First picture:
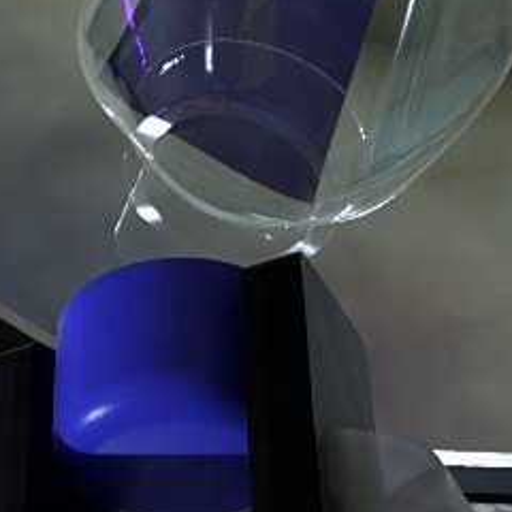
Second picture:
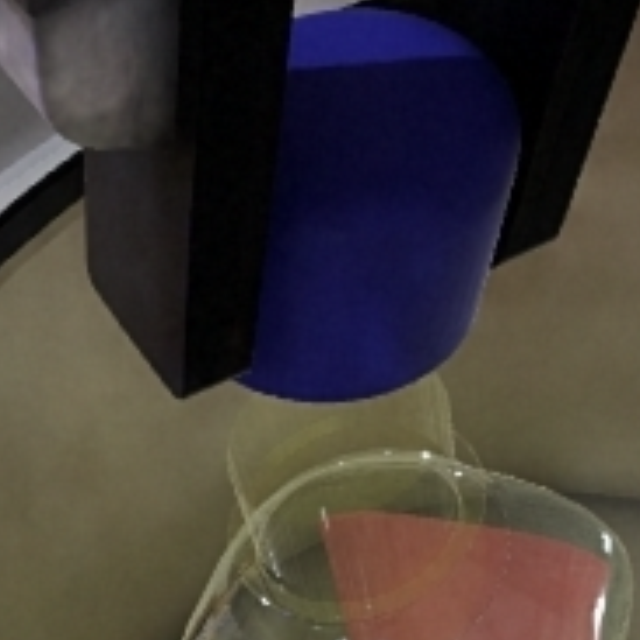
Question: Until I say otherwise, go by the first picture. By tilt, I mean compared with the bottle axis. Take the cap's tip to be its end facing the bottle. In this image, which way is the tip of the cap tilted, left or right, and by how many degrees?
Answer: Left, 16 degrees

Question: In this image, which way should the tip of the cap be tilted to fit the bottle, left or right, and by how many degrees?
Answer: Right, 16 degrees

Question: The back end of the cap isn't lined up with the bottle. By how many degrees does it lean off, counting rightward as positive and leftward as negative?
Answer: +16°

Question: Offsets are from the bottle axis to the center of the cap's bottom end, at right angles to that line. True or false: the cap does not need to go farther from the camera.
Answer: False

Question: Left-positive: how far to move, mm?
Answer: 0.8 mm

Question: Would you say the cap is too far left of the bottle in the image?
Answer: No

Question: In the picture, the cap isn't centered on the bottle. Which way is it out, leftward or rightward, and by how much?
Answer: Rightward, 0.8 mm
